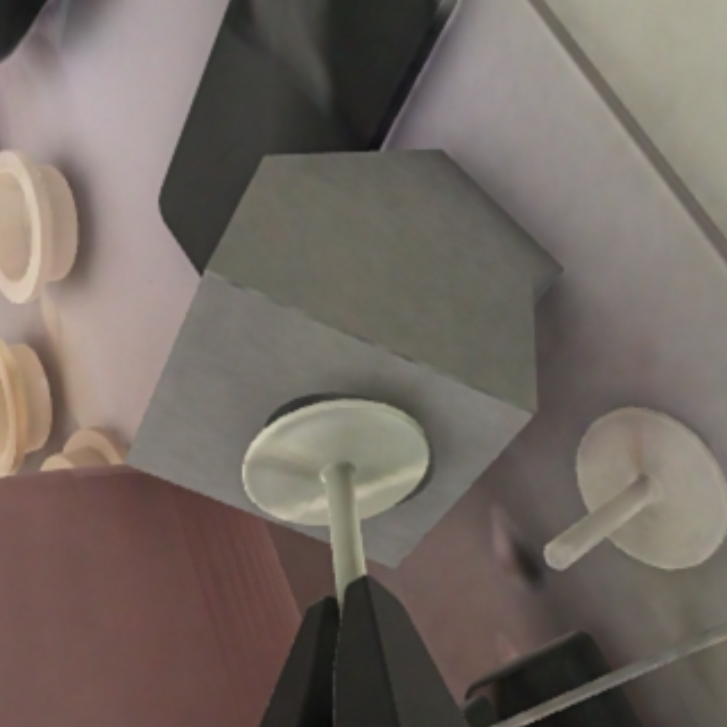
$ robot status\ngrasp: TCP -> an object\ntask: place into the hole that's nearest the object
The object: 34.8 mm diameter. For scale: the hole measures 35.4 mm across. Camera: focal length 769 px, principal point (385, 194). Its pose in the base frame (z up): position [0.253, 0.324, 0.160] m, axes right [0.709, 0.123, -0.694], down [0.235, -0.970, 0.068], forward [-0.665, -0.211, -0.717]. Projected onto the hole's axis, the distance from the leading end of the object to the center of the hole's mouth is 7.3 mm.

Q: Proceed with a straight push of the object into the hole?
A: Not yet. Swing the object's rear end 16 degrees left, pivoting on its leading end. Shift the object 2 mm right and 7 mm farther from the camera. Then slide it straight in.
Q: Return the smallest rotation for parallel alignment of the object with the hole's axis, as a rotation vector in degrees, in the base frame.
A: [-4, -15, -5]
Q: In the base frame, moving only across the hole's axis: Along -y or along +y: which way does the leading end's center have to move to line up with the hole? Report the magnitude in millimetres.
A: -y, 7 mm
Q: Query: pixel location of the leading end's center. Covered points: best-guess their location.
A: (336, 460)
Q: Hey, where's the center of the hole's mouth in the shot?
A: (347, 454)
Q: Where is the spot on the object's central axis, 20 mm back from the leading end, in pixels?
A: (349, 561)
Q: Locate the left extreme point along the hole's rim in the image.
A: (261, 435)
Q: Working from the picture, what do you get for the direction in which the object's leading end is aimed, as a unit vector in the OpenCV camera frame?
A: [-0.15, -0.56, 0.81]
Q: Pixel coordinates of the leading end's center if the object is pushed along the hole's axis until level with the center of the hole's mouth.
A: (343, 430)
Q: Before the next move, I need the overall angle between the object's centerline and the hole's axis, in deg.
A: 17 degrees
